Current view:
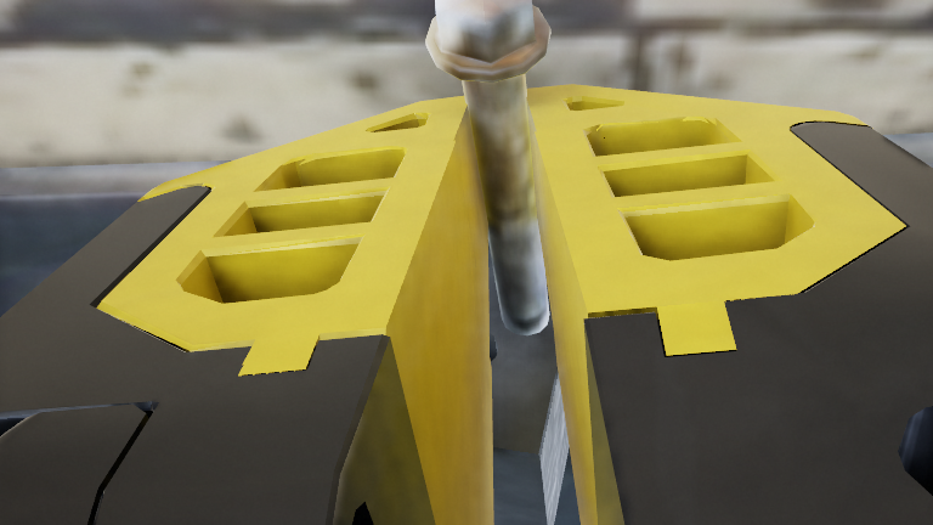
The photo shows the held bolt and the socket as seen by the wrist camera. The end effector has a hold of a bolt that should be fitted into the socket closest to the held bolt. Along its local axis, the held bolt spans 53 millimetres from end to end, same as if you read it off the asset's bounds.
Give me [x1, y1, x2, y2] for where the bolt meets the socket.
[410, 130, 710, 430]
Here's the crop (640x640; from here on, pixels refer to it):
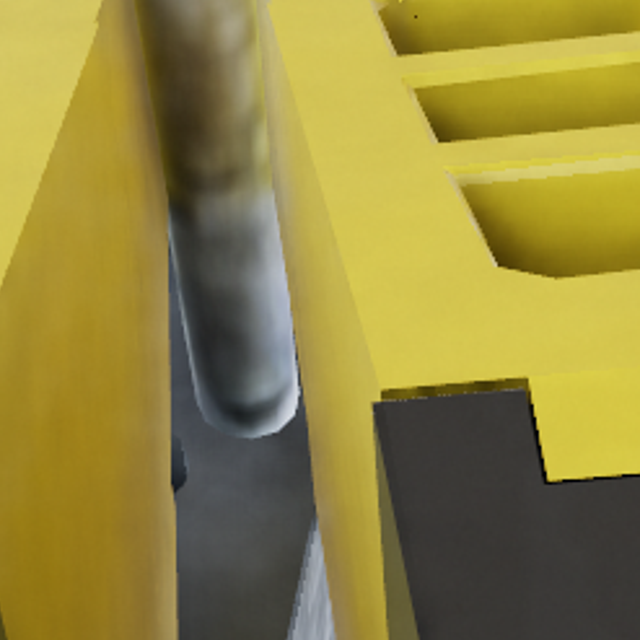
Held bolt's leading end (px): (247, 397)
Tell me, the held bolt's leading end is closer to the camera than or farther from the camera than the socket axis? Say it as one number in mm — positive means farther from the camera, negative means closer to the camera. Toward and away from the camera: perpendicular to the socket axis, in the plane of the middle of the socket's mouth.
-2.4
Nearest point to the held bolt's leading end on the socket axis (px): (121, 383)
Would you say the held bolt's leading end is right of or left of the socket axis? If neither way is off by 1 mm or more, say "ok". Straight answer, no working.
Right
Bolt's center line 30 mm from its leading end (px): (203, 66)
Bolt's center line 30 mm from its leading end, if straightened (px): (211, 65)
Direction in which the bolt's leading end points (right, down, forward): [0.12, 0.59, 0.80]
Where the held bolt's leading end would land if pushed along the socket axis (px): (256, 479)
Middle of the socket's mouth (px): (136, 464)
